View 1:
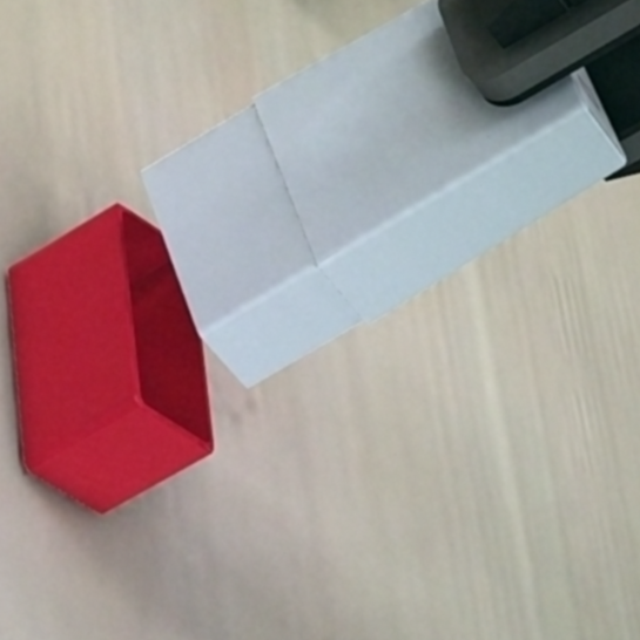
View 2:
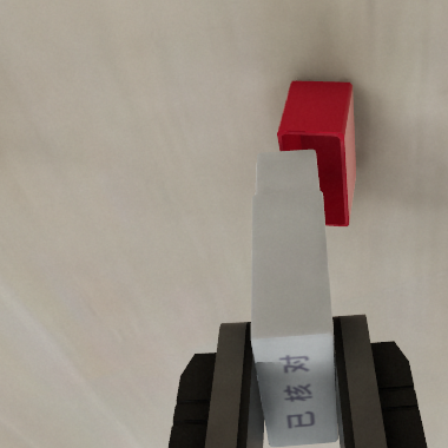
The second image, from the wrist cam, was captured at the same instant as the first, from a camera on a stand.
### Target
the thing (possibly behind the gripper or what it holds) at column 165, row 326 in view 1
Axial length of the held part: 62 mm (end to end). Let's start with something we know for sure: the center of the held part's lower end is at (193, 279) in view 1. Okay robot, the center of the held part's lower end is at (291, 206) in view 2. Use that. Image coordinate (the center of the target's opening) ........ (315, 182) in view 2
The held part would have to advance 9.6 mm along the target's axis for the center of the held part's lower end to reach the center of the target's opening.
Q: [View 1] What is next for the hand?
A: Tilt the held part's tail end 16.7° nearer to the camera, pivoting on its leading end. Shift the held part 0.4 cm toward the bottom of the picture and 0.4 cm further from the camera. Then guide it straight in.
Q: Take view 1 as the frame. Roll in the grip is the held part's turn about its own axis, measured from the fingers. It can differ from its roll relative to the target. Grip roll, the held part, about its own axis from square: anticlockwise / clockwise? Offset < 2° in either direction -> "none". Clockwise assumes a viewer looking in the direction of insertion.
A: none
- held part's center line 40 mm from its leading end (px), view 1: (434, 136)
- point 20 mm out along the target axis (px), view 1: (273, 263)
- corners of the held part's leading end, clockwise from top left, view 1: (138, 169), (188, 225), (248, 391), (198, 335)
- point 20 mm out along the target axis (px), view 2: (304, 238)
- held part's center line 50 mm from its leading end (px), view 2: (296, 348)
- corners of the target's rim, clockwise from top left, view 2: (280, 133), (340, 135), (346, 225), (294, 222)
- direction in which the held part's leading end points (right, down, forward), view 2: [-0.07, -0.62, 0.78]
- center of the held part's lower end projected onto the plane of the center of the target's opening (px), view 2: (296, 181)
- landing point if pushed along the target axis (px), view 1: (141, 308)
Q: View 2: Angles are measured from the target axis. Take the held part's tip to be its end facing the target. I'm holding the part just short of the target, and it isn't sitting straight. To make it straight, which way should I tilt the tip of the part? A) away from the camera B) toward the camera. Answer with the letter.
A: B
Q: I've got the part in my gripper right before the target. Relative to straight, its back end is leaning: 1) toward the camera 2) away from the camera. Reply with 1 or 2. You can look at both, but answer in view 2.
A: 1
